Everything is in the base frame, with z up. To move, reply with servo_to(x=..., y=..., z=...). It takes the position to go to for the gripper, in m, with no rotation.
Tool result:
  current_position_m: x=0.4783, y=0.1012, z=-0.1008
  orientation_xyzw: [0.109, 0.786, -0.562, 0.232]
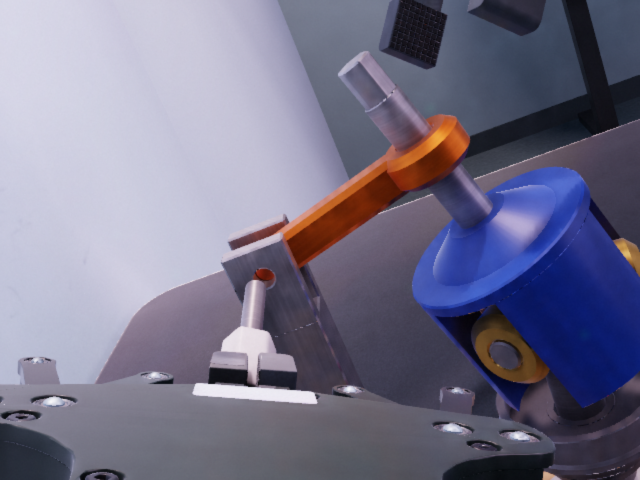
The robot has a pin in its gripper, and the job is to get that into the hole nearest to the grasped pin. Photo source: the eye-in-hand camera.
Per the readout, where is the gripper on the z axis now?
-0.1008 m

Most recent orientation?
[0.109, 0.786, -0.562, 0.232]
